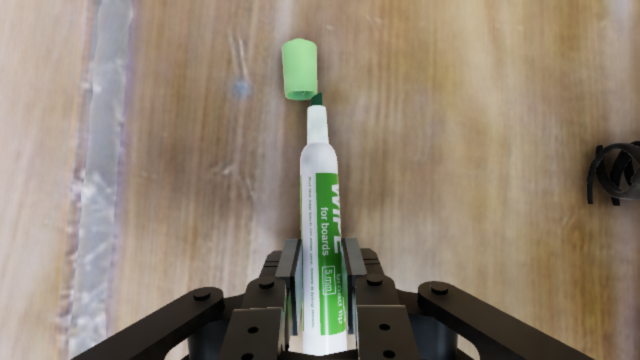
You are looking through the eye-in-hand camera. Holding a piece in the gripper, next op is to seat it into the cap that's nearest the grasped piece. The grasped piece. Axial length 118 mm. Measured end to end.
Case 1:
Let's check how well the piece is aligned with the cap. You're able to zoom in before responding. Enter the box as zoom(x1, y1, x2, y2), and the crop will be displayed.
zoom(260, 60, 400, 200)
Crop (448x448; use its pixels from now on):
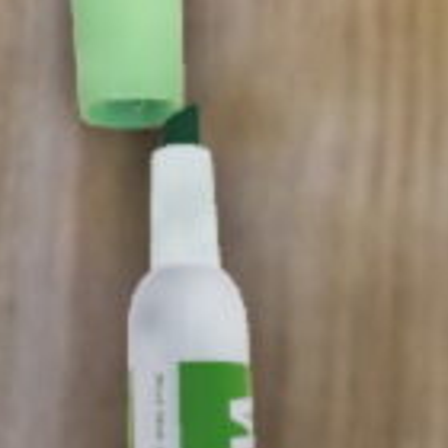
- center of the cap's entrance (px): (131, 113)
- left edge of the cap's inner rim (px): (87, 115)
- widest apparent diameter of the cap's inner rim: 89 px
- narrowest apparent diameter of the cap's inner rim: 29 px
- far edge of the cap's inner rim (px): (133, 127)
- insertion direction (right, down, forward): [-0.05, -0.99, 0.10]
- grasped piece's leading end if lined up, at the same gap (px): (133, 141)
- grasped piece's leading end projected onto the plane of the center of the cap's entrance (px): (184, 73)

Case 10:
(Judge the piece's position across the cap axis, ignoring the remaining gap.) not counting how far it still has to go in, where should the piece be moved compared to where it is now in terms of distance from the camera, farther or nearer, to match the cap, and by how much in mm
farther, 16 mm

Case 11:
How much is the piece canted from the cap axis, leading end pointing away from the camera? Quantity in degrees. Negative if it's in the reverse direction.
+0.2

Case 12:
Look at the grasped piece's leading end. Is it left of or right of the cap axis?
right

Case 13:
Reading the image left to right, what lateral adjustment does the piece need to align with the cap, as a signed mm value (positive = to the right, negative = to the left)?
-8 mm
